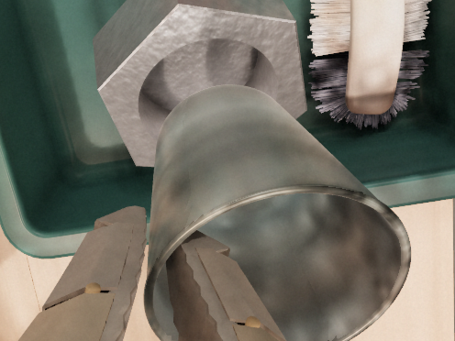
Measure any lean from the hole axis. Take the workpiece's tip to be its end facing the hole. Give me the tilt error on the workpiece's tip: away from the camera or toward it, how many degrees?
Away from the camera, 9°
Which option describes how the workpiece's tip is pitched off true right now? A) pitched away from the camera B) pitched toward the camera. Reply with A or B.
A
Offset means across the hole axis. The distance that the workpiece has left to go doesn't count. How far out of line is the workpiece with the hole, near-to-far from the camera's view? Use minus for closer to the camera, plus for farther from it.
-3 mm
